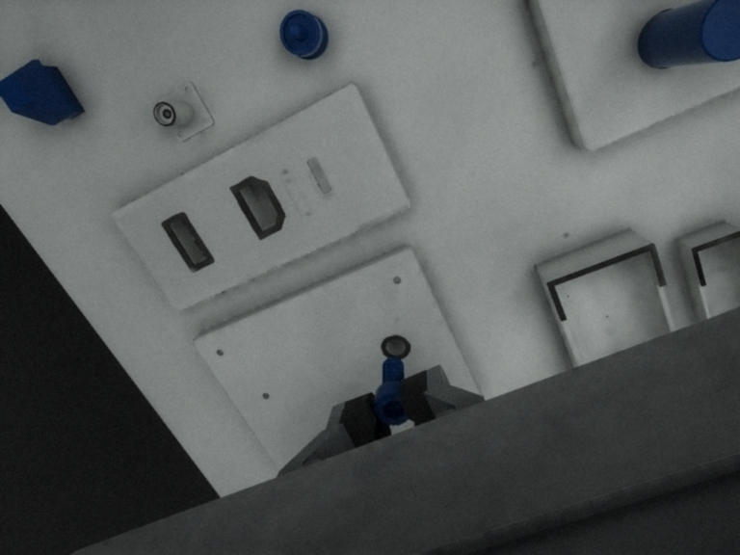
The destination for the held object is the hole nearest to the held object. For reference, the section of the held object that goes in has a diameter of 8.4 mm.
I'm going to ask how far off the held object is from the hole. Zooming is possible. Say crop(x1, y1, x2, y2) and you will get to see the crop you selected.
crop(330, 290, 460, 420)
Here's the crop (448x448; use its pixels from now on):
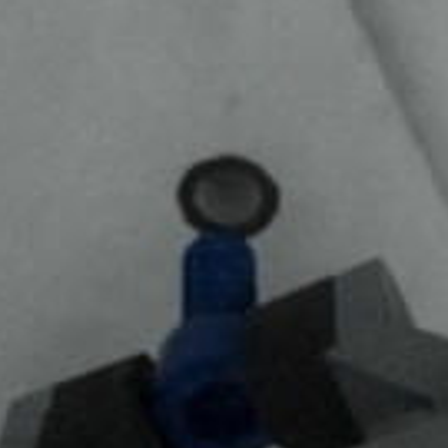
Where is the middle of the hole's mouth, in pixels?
(227, 199)
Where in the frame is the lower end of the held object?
(218, 260)
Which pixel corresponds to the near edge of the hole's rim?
(231, 168)
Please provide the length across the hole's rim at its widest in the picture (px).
68 px
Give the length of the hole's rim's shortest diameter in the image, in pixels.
59 px
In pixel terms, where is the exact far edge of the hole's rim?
(224, 228)
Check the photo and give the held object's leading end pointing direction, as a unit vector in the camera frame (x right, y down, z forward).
[0.05, -0.34, 0.94]
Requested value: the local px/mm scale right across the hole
7.8
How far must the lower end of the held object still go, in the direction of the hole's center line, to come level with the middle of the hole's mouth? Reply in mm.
22.1 mm
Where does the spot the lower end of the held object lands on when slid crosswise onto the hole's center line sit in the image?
(218, 297)
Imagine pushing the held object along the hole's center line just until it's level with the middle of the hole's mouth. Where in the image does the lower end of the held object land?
(228, 165)
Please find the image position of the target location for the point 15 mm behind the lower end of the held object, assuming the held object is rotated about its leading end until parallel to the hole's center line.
(210, 338)
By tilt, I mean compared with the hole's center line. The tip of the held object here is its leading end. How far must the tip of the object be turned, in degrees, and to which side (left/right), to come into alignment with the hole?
3 degrees, right
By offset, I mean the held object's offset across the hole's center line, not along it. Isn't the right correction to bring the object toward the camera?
No
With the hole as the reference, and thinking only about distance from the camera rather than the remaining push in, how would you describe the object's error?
Closer to the camera than the target
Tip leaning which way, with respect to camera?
Away from the camera.
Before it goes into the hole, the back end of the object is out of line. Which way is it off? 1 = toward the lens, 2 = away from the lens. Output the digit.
1
